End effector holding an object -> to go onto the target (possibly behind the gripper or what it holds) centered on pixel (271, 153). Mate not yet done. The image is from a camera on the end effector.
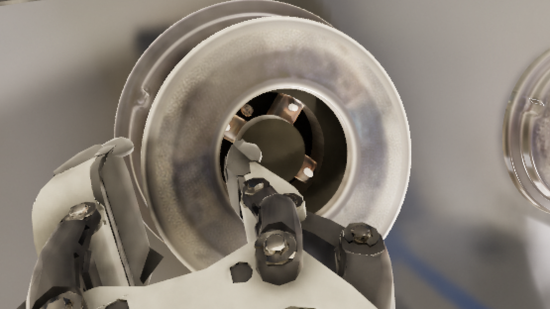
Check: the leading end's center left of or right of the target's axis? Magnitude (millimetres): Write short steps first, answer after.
Leading end at (285, 154), target at (271, 153)
Gap along the axis ≈ 22.8 mm
Pushed straight on, it lands at (272, 143)
Its miss has a component of 1.4 px right
Scale that way ≈ 1.72 px/mm
Offset = 1.4 / 1.72 = 0.8 mm
Answer: 0.8 mm right

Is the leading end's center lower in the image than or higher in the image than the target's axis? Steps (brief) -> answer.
Leading end at (285, 154), target at (271, 153)
Gap along the axis ≈ 22.8 mm
Pushed straight on, it lands at (272, 143)
Its miss has a component of 10.2 px up in the image
Scale that way ≈ 1.74 px/mm
Offset = 10.2 / 1.74 = 5.9 mm
Answer: higher

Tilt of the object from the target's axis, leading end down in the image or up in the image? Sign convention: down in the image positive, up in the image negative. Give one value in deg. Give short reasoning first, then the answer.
Leading end at (285, 154)
10 mm back along its center line: (292, 159)
If it were straight, that would be at (292, 161)
The difference has a component of 1.9 px up in the image
At about 2.13 px/mm, that's 1.9 / 2.13 = 0.9 mm
Its tail end leans asin(0.9 / 10) = 5° that way, so its leading end points down in the image
Answer: +5

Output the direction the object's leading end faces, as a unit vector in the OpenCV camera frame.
[-0.18, 0.03, 0.98]

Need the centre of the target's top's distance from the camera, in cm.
18.1 cm
